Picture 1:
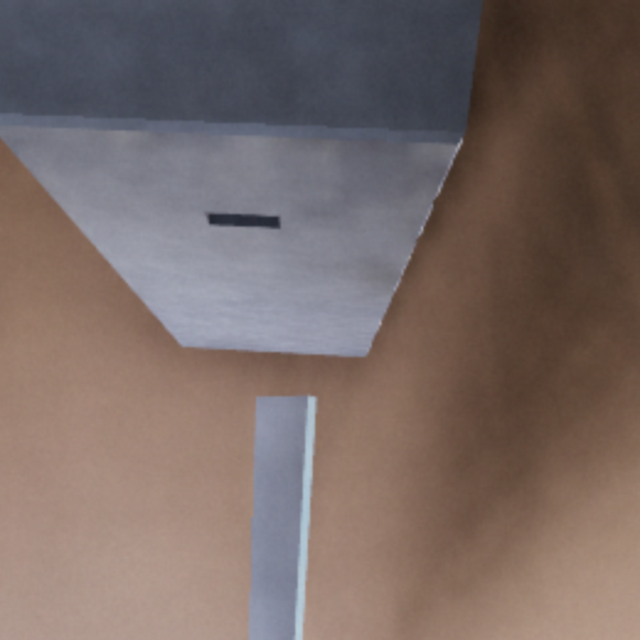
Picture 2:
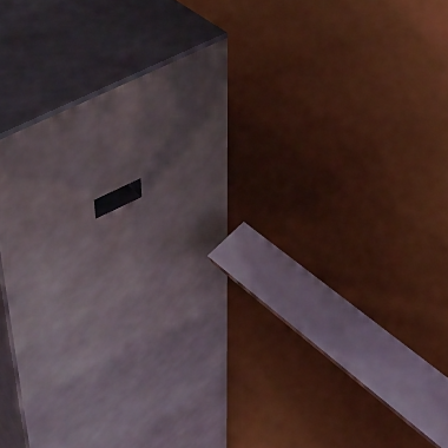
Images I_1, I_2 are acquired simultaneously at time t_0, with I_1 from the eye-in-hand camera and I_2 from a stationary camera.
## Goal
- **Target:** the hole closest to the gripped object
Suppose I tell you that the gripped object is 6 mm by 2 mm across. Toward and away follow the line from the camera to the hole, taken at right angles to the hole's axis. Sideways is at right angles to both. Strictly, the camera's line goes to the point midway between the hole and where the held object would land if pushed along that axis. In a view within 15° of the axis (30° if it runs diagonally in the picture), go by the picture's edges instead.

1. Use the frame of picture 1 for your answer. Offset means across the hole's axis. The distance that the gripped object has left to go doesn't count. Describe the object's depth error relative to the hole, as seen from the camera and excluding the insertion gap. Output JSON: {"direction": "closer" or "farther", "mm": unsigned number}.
{"direction": "closer", "mm": 1}

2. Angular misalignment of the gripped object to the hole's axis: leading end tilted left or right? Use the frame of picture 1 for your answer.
left

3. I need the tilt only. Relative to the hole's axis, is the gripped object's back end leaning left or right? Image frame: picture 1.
right

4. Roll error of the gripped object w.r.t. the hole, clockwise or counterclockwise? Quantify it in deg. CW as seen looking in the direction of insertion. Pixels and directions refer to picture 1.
counterclockwise, 25°

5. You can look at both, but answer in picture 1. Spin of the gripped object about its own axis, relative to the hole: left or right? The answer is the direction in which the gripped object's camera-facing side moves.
left
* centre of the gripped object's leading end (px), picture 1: (285, 397)
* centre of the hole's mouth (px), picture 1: (243, 220)
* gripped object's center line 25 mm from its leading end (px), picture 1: (275, 632)
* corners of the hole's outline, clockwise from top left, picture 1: (204, 212), (279, 216), (280, 228), (209, 224)
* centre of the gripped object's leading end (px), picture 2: (228, 242)
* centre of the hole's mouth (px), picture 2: (118, 198)
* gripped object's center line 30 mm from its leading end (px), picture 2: (415, 391)
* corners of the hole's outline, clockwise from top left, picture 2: (94, 200), (140, 178), (141, 197), (95, 218)
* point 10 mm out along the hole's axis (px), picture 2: (164, 238)
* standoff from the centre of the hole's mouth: 16 mm
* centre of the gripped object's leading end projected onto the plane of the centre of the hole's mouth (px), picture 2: (152, 180)
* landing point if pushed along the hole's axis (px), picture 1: (298, 222)
